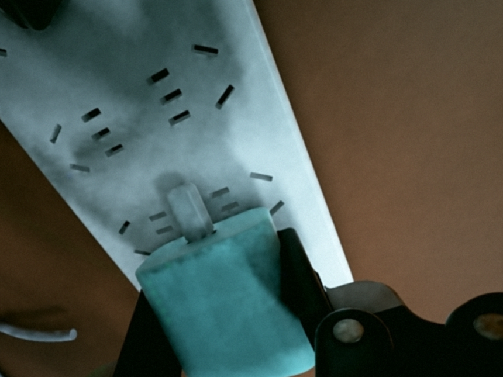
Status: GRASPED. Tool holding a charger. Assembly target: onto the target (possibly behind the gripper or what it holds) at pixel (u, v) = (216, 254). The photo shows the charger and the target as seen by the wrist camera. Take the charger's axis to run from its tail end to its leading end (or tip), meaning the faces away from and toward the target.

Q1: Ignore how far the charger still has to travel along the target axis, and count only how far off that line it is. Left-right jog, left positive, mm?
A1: 7.4 mm
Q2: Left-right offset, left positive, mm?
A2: -7.4 mm
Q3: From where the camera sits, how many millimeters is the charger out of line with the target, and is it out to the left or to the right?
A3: 7.4 mm, to the right
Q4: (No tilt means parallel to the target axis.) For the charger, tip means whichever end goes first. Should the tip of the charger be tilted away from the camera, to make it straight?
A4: No
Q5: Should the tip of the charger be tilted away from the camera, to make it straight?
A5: No
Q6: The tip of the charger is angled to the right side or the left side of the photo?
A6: It is angled to the right side.
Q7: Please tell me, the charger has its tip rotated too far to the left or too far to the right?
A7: Too far to the right.
